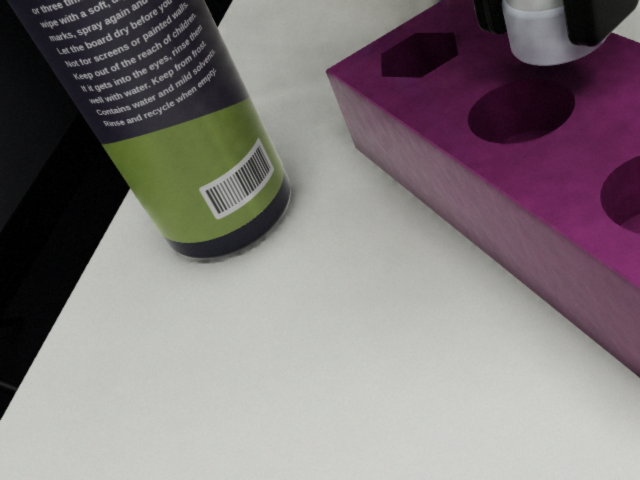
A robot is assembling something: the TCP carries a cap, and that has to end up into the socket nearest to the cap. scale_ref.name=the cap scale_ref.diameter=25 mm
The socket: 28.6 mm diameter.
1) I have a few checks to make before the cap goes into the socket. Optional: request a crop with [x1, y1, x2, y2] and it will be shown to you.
[370, 0, 640, 270]
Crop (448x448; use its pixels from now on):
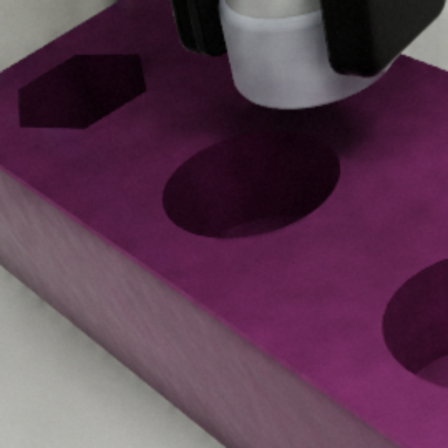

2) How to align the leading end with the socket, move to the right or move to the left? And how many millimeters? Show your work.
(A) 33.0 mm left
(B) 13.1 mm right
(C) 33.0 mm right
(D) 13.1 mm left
Leading end at [314, 64], socket at [249, 182]
Gap along the axis ≈ 13.9 mm
Pushed straight in, it lands at [325, 136]
Its miss has a component of 83.6 px to the right
Scale that way ≈ 6.37 px/mm
Offset = 83.6 / 6.37 = 13.1 mm
Answer: D

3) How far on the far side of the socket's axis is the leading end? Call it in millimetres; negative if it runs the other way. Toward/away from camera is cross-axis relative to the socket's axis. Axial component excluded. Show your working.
Leading end at [314, 64], socket at [249, 182]
Gap along the axis ≈ 13.9 mm
Pushed straight in, it lands at [325, 136]
Its miss has a component of 28.4 px further from the camera
Scale that way ≈ 3.47 px/mm
Offset = 28.4 / 3.47 = 8.2 mm
Answer: 8.2
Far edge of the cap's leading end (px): [305, 25]
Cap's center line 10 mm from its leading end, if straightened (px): [305, 7]
